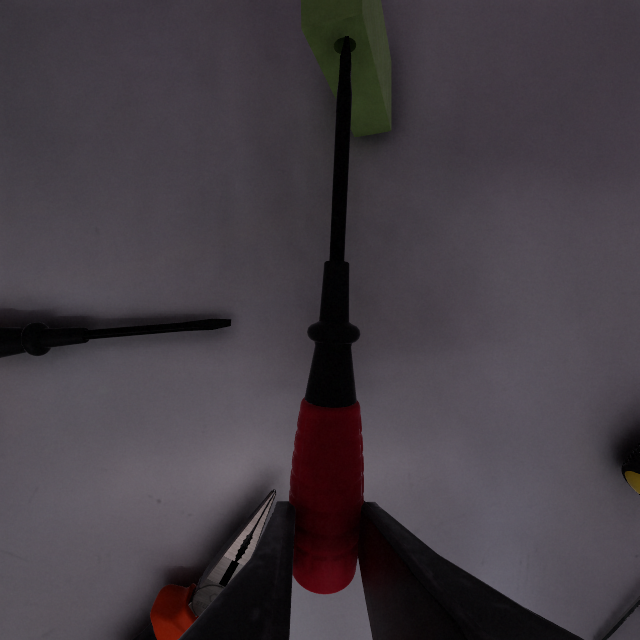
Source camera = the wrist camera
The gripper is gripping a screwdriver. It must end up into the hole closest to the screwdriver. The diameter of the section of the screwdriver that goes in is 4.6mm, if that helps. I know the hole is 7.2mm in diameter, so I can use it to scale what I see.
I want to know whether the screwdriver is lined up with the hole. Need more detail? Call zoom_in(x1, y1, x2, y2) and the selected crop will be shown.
zoom_in(260, 0, 430, 170)
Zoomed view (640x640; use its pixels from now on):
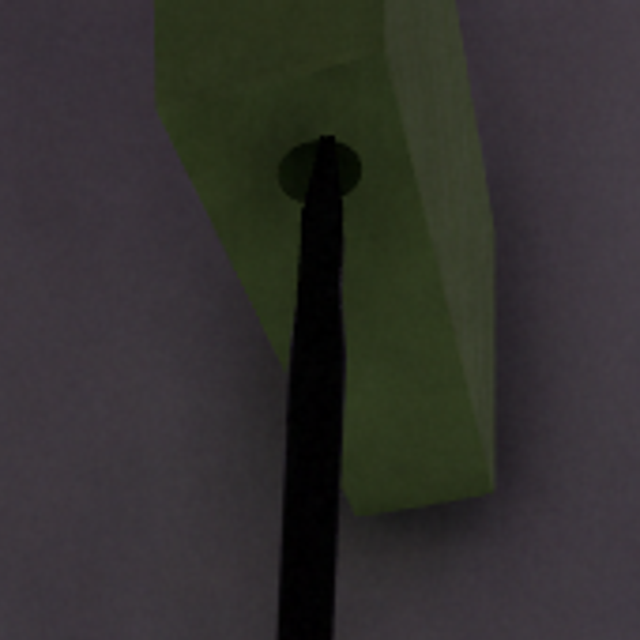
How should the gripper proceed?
Tilt the screwdriver's back end 3° right, pivoting on its leading end. Shift the screwdriver 6.8 mm to the far side. Then slide it straight in.
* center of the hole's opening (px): (319, 173)
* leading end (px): (327, 140)
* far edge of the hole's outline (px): (319, 204)
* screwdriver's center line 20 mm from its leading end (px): (315, 404)
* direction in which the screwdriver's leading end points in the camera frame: [0.04, -1.00, -0.05]
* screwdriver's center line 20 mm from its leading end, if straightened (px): (329, 408)
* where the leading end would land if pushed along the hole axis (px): (327, 106)
